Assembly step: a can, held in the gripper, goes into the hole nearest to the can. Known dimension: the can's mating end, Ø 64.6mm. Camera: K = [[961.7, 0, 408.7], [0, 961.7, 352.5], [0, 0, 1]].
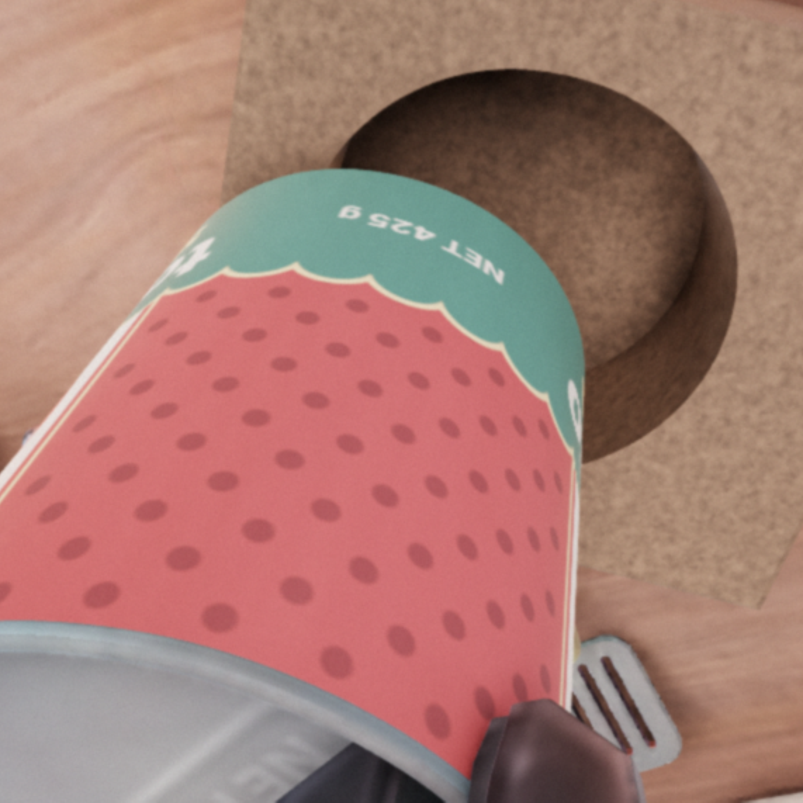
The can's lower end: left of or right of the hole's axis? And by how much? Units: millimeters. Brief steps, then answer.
Leading end at (370, 363), hole at (511, 290)
Gap along the axis ≈ 5.6 mm
Pushed straight in, it lands at (375, 348)
Its miss has a component of 121.6 px left
Scale that way ≈ 6.49 px/mm
Offset = 121.6 / 6.49 = 18.7 mm
Answer: Left, 18.7 mm
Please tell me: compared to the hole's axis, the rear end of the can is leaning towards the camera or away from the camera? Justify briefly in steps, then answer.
Leading end at (370, 363)
50 mm back along its center line: (276, 614)
If it were straight, that would be at (299, 575)
The difference has a component of 45.6 px away from the camera
At about 7.1 px/mm, that's 45.6 / 7.1 = 6.4 mm
Its rear end leans asin(6.4 / 50) = 7° that way, so its leading end points towards the camera
Answer: Away
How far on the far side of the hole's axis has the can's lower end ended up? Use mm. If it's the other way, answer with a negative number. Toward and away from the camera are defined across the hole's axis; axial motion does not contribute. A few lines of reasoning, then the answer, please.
Leading end at (370, 363), hole at (511, 290)
Gap along the axis ≈ 5.6 mm
Pushed straight in, it lands at (375, 348)
Its miss has a component of 84.0 px away from the camera
Scale that way ≈ 5.89 px/mm
Offset = 84.0 / 5.89 = 14.3 mm
Answer: 14.3
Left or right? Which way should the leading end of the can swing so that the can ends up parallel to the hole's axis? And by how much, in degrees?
Left, 2 degrees
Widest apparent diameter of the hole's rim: 439 px
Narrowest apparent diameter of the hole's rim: 402 px
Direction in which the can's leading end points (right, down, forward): [0.17, -0.54, 0.82]
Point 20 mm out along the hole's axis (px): (508, 348)
